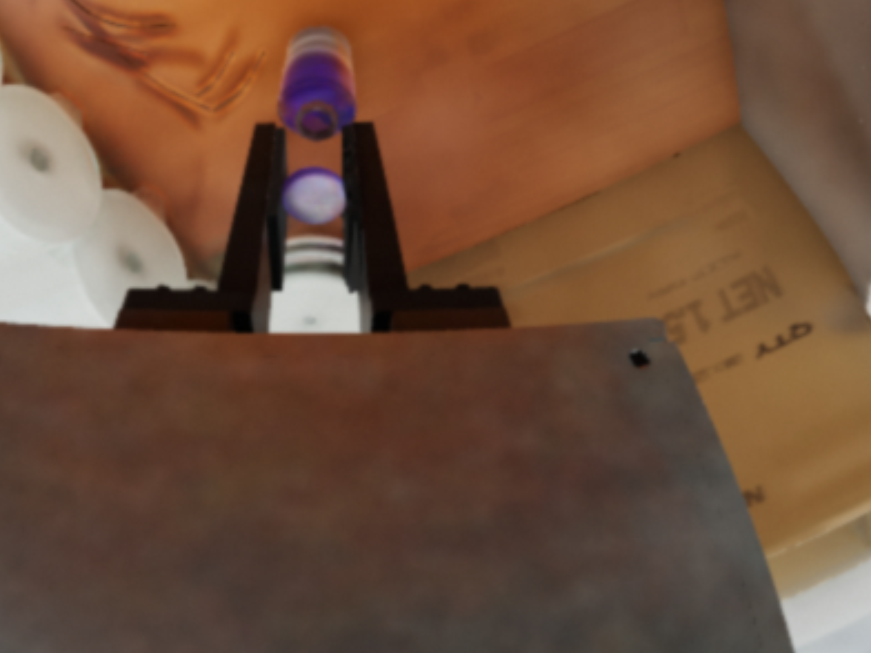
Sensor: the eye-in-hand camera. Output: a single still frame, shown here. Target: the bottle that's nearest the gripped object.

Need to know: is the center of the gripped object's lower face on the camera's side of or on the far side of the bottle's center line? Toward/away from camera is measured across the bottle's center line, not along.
Far side
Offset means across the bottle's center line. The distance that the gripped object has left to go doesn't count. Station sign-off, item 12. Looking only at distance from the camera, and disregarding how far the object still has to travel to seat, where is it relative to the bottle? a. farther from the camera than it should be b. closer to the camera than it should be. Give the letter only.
a
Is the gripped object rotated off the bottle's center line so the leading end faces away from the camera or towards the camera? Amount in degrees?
Away, 6°
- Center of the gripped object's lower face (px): (314, 188)
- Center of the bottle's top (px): (316, 124)
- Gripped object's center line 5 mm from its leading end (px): (314, 198)
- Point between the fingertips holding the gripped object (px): (315, 162)
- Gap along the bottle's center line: 0.0257 m
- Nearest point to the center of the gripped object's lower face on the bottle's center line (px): (315, 176)
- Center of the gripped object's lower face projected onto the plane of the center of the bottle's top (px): (316, 136)
